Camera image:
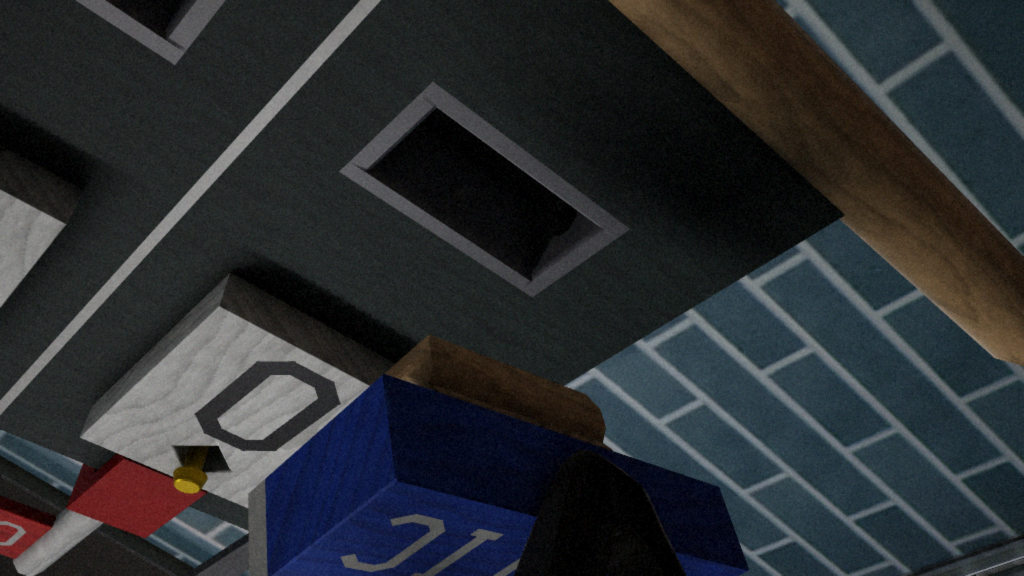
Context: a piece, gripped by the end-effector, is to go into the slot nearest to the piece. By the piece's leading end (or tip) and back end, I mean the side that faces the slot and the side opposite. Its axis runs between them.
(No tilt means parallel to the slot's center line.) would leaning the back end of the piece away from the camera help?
no
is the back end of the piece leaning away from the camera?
yes
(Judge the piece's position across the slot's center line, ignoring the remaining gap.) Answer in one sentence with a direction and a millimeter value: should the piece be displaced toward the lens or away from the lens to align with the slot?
It should be displaced 12 mm toward the lens.
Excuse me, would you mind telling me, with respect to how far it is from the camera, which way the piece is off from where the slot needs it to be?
Too far from the camera
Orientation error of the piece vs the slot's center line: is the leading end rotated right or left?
left
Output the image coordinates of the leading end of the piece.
[484, 388]
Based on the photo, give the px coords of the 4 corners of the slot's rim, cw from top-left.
[367, 171], [436, 107], [601, 228], [531, 279]
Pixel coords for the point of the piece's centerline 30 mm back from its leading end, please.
[516, 545]
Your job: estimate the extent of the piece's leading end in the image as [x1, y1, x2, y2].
[368, 330, 589, 436]
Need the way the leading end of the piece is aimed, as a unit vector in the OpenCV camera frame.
[-0.19, -0.75, 0.63]
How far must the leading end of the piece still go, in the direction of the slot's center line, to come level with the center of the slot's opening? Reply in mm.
36 mm
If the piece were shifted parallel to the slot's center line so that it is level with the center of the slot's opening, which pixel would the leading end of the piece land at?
[492, 246]
